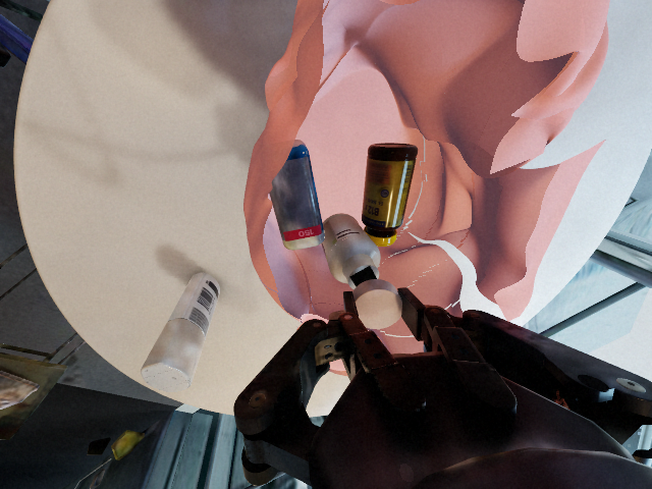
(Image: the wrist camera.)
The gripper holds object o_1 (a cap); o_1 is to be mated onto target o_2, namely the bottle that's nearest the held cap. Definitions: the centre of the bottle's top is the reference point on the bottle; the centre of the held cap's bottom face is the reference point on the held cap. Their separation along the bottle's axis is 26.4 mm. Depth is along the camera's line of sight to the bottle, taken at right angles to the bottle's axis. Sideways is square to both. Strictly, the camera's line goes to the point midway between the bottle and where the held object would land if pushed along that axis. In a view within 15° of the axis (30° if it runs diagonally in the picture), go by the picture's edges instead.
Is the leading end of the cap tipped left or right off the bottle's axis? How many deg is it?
Right, 8°
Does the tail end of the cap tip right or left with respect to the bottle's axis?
Left
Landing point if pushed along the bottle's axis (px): (362, 278)
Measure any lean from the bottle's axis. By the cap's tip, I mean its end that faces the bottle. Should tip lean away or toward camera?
toward
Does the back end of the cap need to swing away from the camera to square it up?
Yes
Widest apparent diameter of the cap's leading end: 48 px
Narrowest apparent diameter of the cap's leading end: 38 px
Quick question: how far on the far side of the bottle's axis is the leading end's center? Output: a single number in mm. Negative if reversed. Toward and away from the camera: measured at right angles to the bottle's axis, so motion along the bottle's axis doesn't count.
-0.6
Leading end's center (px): (374, 299)
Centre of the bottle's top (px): (363, 278)
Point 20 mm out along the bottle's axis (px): (372, 293)
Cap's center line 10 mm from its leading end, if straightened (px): (379, 308)
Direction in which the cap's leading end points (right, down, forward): [0.03, -0.39, 0.92]
